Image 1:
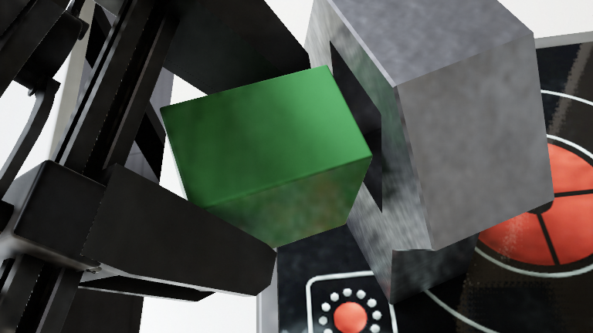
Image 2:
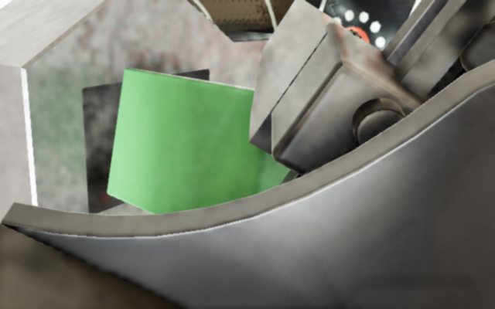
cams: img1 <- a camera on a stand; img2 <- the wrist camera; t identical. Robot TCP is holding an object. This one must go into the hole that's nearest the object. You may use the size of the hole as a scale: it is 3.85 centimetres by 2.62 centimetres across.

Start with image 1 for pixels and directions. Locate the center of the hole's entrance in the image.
(357, 131)
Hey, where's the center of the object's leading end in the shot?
(337, 150)
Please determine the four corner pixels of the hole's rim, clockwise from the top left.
(329, 39), (381, 113), (382, 214), (340, 144)
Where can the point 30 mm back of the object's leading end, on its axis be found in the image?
(221, 185)
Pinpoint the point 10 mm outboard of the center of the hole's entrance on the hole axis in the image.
(319, 146)
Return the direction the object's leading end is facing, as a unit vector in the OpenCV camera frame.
[0.93, -0.28, 0.23]
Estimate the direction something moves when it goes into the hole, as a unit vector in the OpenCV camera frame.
[0.92, -0.37, 0.12]
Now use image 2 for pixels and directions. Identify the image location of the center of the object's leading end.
(185, 135)
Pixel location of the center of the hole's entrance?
(154, 135)
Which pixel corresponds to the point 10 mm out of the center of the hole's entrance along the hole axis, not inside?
(188, 143)
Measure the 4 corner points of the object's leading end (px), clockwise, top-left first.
(123, 66), (251, 87), (234, 189), (105, 194)
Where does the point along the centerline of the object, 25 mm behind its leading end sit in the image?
(270, 159)
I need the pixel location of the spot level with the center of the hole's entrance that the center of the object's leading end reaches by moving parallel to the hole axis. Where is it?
(166, 131)
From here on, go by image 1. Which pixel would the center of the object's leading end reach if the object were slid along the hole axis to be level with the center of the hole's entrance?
(358, 142)
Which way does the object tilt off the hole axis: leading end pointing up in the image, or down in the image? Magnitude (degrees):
down, 5°
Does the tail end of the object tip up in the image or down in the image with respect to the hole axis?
up
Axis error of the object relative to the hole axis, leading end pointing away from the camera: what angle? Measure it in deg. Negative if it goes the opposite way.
6
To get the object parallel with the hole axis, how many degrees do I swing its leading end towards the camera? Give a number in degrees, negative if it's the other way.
6
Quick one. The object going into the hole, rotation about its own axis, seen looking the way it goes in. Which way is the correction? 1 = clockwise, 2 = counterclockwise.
2
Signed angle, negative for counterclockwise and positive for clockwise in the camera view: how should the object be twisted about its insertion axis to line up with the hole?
-12°
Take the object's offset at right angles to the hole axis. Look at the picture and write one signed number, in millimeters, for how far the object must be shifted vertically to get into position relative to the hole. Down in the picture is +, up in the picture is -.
-3 mm
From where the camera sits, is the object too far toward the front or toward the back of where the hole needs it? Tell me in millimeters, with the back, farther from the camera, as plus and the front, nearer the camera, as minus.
+3 mm
